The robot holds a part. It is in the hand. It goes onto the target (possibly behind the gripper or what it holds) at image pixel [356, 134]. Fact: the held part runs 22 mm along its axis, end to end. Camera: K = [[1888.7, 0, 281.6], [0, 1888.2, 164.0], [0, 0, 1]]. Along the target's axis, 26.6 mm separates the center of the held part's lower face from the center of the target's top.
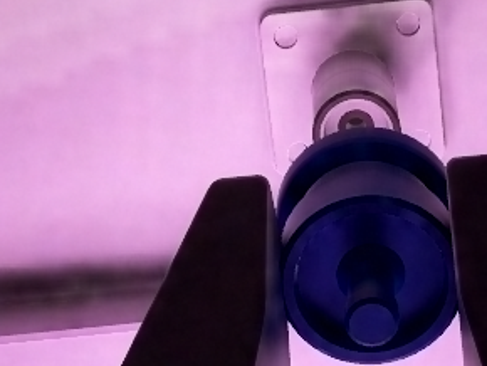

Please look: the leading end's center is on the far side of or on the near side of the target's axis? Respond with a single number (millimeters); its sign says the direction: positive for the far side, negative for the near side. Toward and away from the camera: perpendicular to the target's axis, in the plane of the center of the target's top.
-2.1
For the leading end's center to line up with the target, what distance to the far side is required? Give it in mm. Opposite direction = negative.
2.1
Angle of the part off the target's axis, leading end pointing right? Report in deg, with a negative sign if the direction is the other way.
1
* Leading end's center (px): (367, 208)
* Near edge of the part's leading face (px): (359, 122)
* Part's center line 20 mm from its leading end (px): (372, 311)
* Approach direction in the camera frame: [0.01, -0.32, 0.95]
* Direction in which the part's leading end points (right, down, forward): [0.02, -0.34, 0.94]
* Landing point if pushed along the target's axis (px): (358, 113)
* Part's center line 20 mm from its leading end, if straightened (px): (375, 305)
